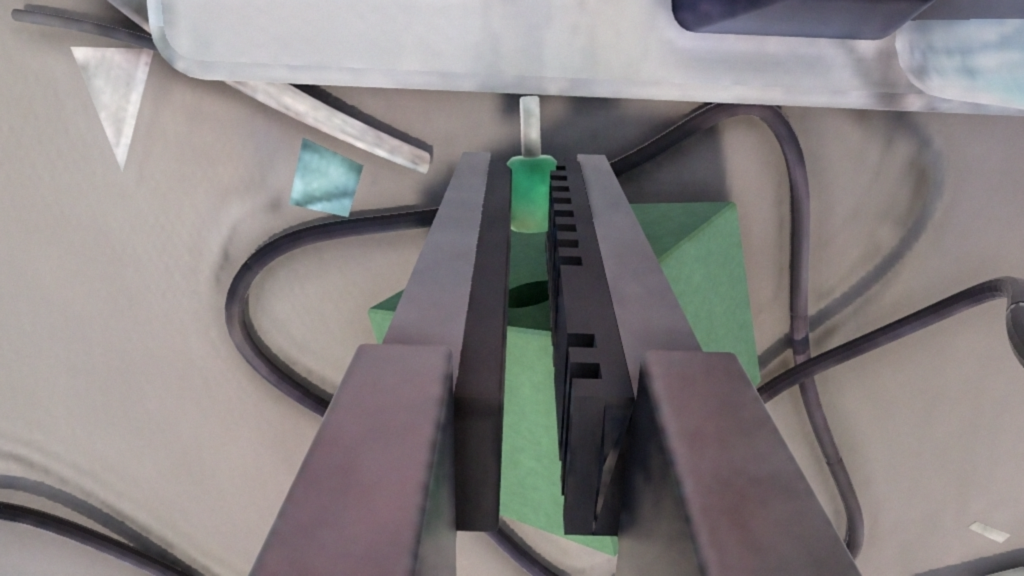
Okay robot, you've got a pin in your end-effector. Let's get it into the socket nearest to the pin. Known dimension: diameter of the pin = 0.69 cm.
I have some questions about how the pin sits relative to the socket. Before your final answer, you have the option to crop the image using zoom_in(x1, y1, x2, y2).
zoom_in(380, 10, 760, 390)
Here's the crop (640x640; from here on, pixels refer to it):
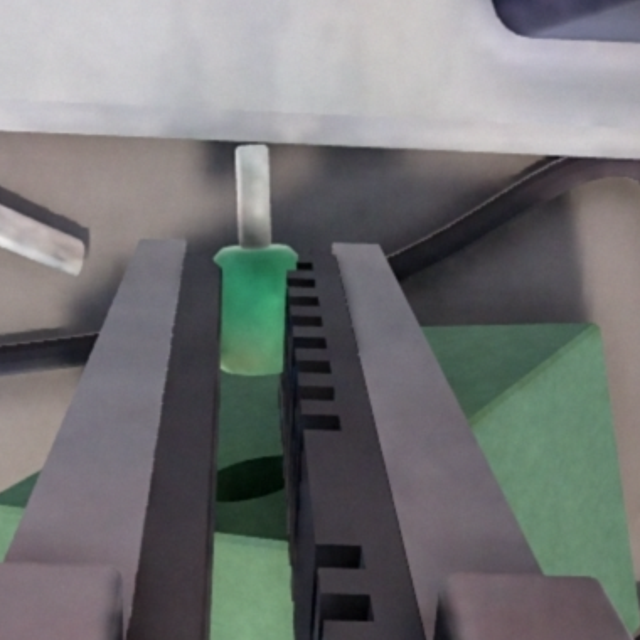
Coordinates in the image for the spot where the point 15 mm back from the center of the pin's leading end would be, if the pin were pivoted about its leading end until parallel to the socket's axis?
[212, 174]
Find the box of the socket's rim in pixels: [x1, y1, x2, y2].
[198, 455, 306, 502]
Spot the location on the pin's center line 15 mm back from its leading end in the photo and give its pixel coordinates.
[252, 168]
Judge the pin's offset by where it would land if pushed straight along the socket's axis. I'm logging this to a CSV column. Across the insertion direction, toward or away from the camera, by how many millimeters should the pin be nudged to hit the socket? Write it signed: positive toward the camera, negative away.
3
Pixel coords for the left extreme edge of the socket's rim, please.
[197, 491]
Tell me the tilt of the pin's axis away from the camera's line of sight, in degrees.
78 degrees
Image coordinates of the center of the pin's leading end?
[258, 367]
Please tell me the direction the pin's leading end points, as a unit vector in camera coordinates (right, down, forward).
[0.04, 0.96, 0.29]
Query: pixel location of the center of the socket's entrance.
[252, 478]
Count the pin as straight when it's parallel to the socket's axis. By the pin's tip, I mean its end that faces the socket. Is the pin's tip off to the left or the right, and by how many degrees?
The left, 11°
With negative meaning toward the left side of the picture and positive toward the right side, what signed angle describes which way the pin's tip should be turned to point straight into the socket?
+11°
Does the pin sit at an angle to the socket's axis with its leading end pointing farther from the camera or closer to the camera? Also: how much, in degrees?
closer, 3 degrees
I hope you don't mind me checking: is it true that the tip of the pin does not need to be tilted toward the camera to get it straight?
Yes
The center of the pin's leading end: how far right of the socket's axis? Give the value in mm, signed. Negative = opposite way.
3
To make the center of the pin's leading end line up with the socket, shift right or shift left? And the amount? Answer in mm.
left, 3 mm
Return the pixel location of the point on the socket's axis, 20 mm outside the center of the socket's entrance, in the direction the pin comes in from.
[189, 225]
